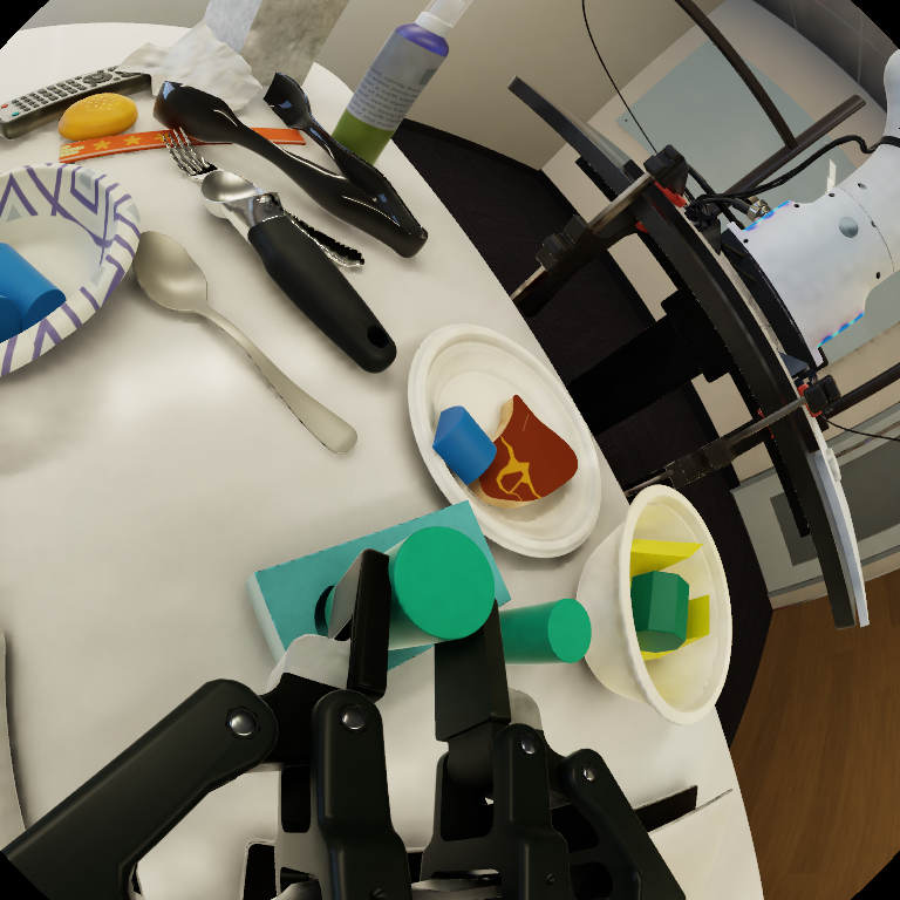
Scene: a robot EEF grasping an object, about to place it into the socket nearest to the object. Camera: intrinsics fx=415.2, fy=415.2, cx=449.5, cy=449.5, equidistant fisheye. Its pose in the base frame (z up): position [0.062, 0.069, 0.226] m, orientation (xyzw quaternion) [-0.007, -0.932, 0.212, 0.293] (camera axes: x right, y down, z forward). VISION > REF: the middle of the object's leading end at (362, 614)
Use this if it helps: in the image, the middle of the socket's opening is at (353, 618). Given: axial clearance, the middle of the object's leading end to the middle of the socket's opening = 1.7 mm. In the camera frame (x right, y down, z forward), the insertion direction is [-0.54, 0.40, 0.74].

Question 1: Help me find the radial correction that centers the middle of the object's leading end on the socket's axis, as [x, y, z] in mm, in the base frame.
[2.9, 1.3, 0.0]
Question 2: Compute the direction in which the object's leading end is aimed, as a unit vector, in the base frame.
[-0.01, 0.07, -1.00]
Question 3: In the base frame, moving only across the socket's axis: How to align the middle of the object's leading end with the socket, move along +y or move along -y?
+y
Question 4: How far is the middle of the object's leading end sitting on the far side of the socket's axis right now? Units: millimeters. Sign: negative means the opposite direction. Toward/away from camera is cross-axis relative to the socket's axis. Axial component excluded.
3.0
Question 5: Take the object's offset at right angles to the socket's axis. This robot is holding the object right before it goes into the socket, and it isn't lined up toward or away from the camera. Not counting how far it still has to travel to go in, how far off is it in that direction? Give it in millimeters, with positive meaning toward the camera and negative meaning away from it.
-3.0 mm
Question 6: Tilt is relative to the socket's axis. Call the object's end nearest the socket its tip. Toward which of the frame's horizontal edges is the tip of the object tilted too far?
Toward the bottom edge
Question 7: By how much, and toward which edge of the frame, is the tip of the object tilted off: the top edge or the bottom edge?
4° toward the bottom edge
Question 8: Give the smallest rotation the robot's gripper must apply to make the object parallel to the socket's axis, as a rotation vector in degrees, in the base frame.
[-4, -1, 0]
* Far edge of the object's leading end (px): (397, 608)
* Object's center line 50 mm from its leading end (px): (431, 588)
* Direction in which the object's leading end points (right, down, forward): [-0.52, 0.46, 0.71]
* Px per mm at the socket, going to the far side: 2.6
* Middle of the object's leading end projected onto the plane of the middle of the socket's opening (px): (361, 614)
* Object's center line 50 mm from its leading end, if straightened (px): (435, 601)
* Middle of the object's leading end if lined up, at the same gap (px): (355, 618)
